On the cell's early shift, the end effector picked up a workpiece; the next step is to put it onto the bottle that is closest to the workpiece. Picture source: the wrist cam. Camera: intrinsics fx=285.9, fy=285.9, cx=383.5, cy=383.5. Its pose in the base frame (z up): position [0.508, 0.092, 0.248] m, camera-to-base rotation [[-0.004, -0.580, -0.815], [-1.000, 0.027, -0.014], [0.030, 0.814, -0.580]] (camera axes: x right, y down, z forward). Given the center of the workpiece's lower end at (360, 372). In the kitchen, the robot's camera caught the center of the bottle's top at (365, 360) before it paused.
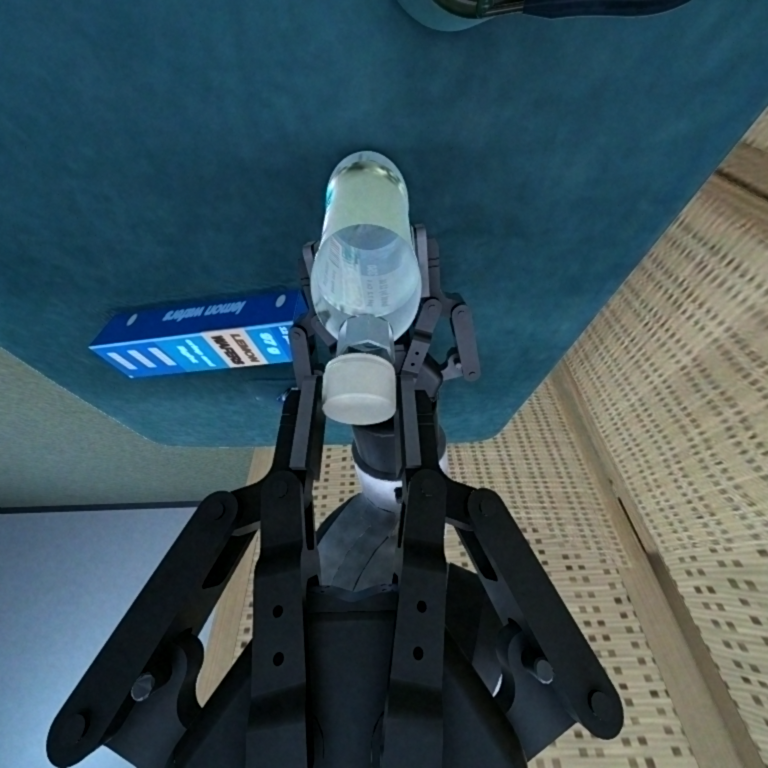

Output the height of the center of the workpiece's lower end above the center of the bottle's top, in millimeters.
4 mm
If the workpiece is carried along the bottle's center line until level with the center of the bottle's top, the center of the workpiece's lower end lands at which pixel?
(360, 365)
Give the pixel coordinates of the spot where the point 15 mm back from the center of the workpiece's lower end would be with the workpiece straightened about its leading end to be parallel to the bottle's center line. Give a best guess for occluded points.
(359, 401)
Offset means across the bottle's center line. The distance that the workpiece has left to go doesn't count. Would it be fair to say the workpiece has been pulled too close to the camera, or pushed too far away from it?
pushed
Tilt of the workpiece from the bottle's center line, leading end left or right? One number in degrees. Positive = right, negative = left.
1
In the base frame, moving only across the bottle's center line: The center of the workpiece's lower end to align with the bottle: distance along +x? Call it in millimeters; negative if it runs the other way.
3
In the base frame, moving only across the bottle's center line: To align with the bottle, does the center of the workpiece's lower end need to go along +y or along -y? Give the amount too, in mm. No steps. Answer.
-y, 3 mm
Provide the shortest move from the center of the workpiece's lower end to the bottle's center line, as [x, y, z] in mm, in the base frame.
[3.5, -2.6, 0.0]
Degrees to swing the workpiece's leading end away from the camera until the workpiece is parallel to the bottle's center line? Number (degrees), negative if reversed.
7
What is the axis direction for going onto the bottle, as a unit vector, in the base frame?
[0.00, 0.00, -1.00]
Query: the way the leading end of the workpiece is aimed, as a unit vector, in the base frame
[0.11, -0.02, -0.99]
